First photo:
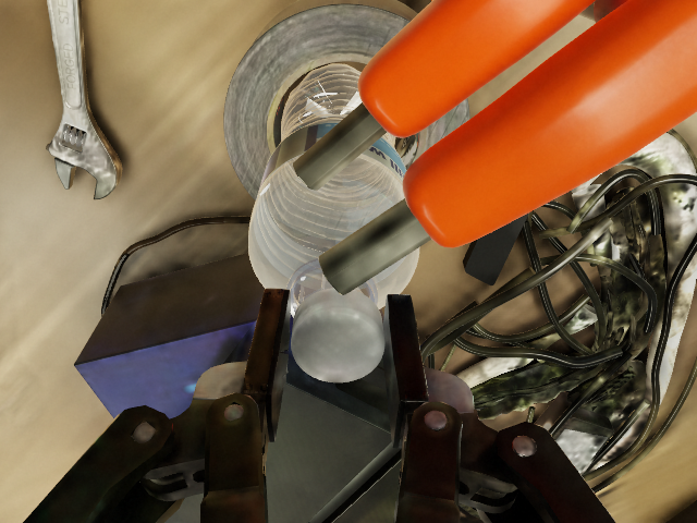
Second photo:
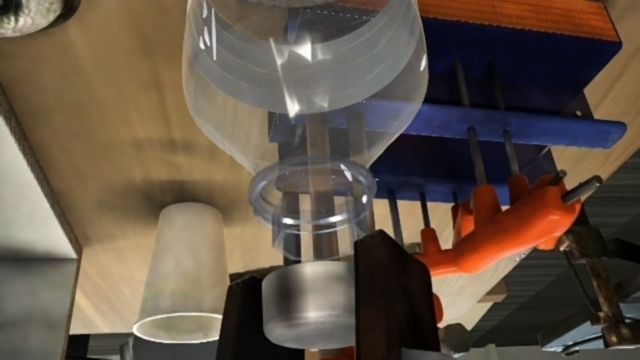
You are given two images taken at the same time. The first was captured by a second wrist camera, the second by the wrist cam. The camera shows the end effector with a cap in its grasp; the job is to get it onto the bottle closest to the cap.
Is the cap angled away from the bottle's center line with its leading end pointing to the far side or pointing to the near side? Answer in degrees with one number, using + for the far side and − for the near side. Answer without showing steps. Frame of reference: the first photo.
0.3
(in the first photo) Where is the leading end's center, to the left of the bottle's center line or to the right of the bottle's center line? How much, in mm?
right, 2.7 mm
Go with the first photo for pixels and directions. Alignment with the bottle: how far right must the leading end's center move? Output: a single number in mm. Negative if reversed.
-2.7
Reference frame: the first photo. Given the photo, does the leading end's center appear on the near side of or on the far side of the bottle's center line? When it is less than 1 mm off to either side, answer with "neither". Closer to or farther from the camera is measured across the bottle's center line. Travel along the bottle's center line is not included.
near side
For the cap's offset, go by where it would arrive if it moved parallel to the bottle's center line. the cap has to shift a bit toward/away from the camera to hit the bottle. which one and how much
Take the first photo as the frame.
away, 3.0 mm
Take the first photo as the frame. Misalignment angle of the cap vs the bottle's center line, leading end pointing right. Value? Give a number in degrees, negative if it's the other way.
-1.1
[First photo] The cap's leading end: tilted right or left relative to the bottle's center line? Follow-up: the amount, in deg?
left, 1.1°
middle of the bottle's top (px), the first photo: (329, 316)
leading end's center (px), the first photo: (337, 325)
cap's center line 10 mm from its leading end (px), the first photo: (337, 348)
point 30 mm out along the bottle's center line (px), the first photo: (323, 386)
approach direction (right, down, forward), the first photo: [0.02, -0.54, 0.84]
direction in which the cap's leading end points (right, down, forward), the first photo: [0.00, -0.53, 0.85]
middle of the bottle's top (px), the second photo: (321, 242)
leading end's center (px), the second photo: (321, 283)
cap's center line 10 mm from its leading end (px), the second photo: (324, 328)
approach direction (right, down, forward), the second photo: [-0.07, -0.85, 0.52]
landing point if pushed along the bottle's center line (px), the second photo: (319, 250)
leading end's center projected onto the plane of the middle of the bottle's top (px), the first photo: (338, 308)
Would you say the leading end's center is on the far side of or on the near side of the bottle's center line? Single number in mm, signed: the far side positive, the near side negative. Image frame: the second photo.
4.0
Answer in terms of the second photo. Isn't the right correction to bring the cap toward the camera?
Yes
